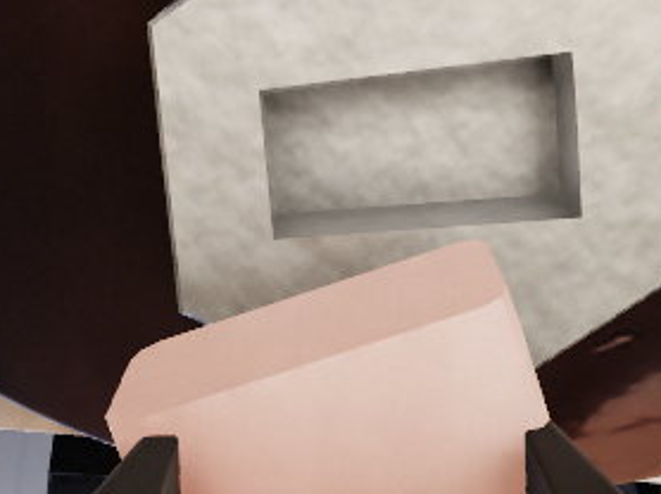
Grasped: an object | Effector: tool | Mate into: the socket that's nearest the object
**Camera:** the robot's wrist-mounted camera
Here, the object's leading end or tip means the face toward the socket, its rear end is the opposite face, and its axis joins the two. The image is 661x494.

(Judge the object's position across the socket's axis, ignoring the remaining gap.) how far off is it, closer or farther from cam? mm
farther, 15.7 mm
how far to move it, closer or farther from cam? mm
closer, 15.7 mm
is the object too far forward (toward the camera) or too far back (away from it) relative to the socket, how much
too far back, 15.7 mm
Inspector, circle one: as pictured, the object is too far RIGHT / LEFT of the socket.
Left
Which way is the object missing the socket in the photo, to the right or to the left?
It's missing it to the left.
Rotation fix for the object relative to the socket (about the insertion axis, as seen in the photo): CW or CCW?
CW
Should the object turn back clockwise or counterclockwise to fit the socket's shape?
clockwise
